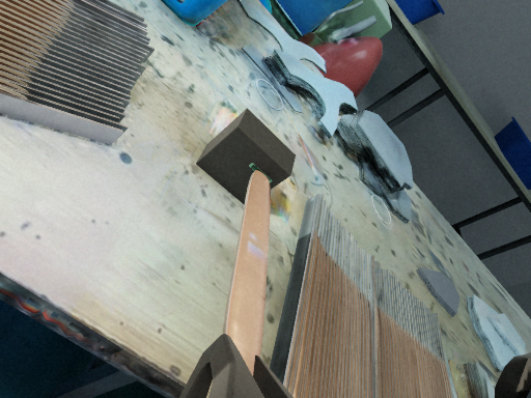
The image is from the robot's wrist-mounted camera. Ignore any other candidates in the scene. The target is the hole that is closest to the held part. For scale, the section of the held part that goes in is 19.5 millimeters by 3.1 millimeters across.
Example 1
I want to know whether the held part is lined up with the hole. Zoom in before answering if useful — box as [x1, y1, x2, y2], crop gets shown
[210, 140, 320, 250]
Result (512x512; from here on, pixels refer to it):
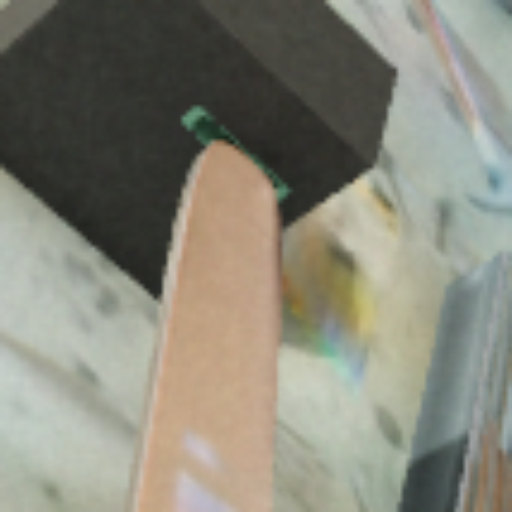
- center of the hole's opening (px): [235, 155]
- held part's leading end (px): [240, 162]
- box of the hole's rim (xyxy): [188, 113, 282, 196]
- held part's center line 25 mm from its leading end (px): [233, 223]
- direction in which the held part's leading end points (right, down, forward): [0.04, -0.47, 0.88]
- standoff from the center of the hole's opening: 6.6 mm
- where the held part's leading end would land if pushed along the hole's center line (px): [247, 141]

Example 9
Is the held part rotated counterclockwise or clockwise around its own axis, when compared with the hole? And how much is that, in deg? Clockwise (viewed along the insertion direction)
4° counterclockwise

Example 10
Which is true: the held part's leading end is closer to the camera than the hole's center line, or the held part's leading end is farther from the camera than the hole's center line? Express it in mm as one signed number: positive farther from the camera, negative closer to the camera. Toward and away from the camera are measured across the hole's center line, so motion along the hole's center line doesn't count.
-4.1

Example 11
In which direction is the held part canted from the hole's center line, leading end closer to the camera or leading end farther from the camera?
farther

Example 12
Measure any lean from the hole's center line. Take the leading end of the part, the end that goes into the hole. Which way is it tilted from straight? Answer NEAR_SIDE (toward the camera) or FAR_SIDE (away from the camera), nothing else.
FAR_SIDE

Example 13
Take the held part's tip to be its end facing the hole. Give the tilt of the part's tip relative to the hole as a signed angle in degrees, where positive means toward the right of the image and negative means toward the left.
-5°

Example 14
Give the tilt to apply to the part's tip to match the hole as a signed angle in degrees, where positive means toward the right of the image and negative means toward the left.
+5°
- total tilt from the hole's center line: 15°
